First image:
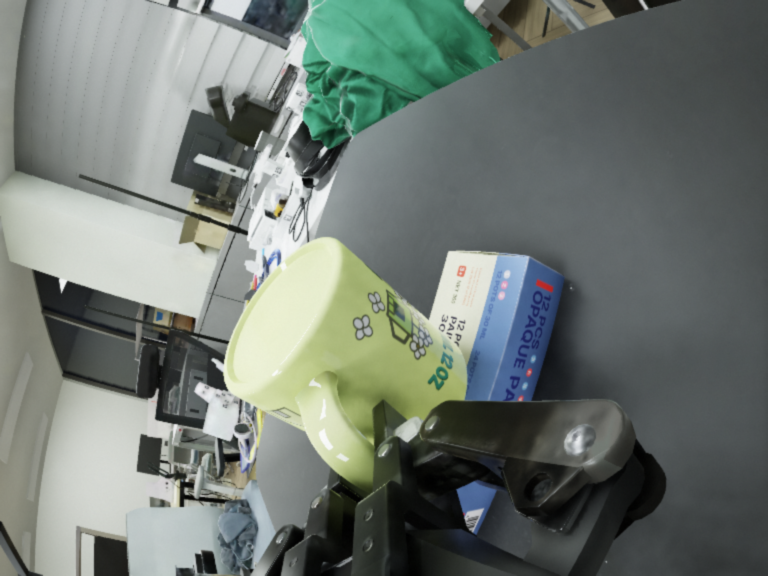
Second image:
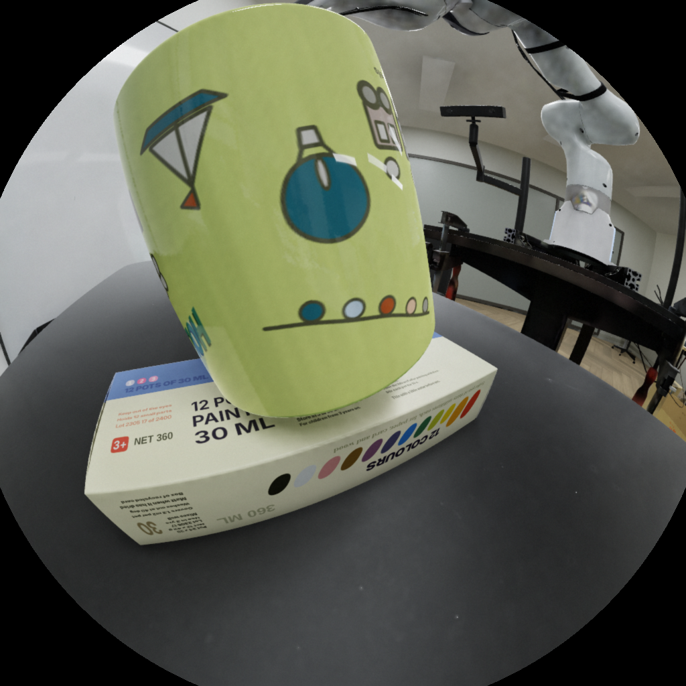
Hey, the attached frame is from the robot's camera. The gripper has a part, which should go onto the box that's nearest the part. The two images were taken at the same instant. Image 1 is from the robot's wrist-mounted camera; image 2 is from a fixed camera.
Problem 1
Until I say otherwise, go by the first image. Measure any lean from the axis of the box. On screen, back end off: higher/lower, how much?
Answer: Higher, 18°

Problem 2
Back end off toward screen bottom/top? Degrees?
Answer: Toward screen top, 18°

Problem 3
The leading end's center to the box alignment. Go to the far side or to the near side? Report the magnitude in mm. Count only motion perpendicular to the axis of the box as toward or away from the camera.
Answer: 3.1 mm to the near side

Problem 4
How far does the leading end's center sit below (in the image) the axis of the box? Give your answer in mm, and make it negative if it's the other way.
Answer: -6.5

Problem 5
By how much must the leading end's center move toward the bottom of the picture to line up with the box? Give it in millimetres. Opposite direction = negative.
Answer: 6.5

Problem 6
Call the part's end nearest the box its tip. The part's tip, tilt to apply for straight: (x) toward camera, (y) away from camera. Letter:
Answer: x

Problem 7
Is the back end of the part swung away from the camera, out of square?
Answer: No
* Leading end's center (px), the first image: (404, 395)
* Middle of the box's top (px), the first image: (437, 409)
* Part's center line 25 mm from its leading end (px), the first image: (376, 378)
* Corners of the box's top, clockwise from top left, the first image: (447, 249), (530, 253), (419, 570), (367, 509)
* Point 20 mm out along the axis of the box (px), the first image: (412, 407)
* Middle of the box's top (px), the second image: (322, 376)
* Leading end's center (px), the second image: (319, 332)
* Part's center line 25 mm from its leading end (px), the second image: (299, 271)
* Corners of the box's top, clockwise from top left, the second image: (112, 371), (420, 323), (499, 368), (80, 494)
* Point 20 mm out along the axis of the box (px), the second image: (325, 336)
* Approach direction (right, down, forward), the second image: [-0.10, 0.89, 0.44]
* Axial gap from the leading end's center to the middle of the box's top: 24.8 mm
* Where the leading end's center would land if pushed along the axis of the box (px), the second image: (316, 384)
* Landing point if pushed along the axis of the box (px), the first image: (435, 399)
